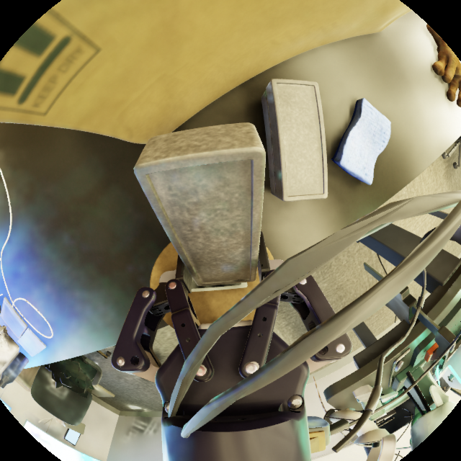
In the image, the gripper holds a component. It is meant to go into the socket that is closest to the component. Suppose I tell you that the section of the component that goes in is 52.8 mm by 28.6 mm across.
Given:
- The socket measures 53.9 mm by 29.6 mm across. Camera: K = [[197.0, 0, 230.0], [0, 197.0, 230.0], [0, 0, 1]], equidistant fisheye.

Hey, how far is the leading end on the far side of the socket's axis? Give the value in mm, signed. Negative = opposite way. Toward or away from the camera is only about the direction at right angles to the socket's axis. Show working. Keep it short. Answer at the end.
Leading end at (225, 270), socket at (211, 273)
Gap along the axis ≈ 5.2 mm
Pushed straight in, it lands at (226, 273)
Its miss has a component of 3.1 px nearer to the camera
Scale that way ≈ 0.92 px/mm
Offset = 3.1 / 0.92 = 3.4 mm
So: -3.4
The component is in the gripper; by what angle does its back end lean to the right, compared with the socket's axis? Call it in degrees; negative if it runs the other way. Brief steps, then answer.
Leading end at (225, 270)
50 mm back along its center line: (218, 241)
If it were straight, that would be at (219, 236)
The difference has a component of 2.3 px to the left
At about 1.41 px/mm, that's 2.3 / 1.41 = 1.6 mm
Its back end leans asin(1.6 / 50) = 2° that way, so its leading end points to the right
So: -2
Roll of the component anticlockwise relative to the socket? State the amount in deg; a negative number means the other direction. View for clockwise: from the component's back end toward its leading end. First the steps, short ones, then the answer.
Across its leading end, its midline runs from (198, 272) to (253, 267)
Matched to the socket, that would run from (198, 273) to (253, 267)
So it's rolled about 1° clockwise
So: -1
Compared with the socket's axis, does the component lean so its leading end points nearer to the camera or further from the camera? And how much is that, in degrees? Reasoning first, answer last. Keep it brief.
If it were straight, the component would be seen about 30° from end-on
It's seen about 25° from end-on
Its back end leans 30 - 25 = 5° nearer to the camera, so its leading end points further from the camera
So: 5° further
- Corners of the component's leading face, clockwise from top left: (198, 259), (251, 254), (255, 281), (198, 286)
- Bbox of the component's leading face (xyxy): [198, 254, 255, 286]
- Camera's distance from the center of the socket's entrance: 18.8 cm
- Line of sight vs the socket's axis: 30°
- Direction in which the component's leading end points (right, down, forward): [0.08, 0.59, 0.81]
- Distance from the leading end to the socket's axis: 14.1 mm
